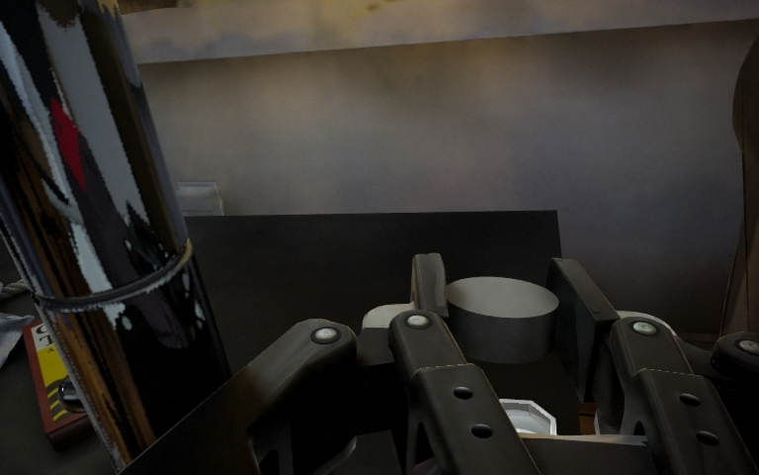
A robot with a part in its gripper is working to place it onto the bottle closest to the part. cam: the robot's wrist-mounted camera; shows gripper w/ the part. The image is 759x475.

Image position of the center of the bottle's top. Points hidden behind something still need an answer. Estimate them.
[515, 428]
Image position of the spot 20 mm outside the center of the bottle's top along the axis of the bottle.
[514, 376]
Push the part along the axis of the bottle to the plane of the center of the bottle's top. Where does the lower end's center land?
[500, 428]
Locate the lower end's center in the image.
[496, 337]
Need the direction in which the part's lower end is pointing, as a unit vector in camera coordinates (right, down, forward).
[-0.02, 0.96, 0.27]
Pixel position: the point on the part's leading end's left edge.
[441, 332]
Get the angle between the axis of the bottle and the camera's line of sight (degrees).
43.0°
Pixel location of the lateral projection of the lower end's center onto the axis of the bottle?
[513, 337]
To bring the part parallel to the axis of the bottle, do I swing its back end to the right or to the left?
Left
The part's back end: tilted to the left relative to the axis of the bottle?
No
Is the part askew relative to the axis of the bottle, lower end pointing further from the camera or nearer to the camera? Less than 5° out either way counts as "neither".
Nearer
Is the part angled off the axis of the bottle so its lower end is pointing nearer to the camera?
Yes
